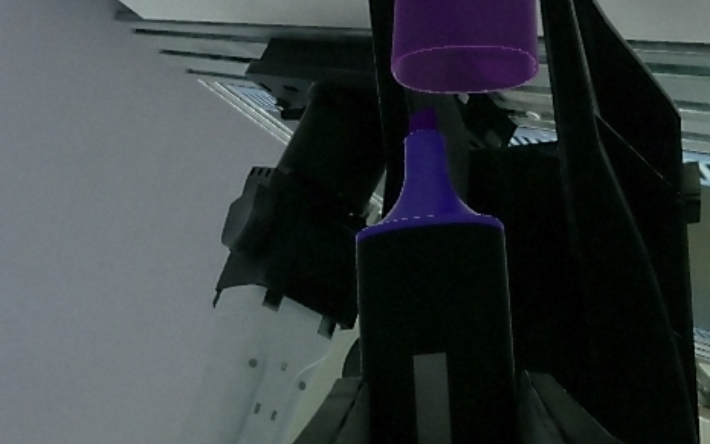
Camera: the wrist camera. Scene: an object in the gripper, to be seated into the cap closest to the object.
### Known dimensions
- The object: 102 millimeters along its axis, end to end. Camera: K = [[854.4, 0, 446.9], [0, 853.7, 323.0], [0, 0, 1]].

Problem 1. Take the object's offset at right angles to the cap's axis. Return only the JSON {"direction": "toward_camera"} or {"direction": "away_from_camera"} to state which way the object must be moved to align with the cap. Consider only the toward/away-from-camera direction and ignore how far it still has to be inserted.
{"direction": "toward_camera"}
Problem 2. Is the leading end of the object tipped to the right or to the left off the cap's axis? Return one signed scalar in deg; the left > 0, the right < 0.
+4.0
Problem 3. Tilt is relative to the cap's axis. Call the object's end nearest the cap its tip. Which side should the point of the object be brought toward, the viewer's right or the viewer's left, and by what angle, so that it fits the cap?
The viewer's right, 4.0°
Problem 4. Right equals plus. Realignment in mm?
7.8 mm
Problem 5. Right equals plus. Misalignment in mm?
-7.8 mm
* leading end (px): (423, 108)
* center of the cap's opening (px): (464, 70)
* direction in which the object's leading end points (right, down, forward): [-0.06, -0.96, 0.27]
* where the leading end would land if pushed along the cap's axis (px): (423, 98)
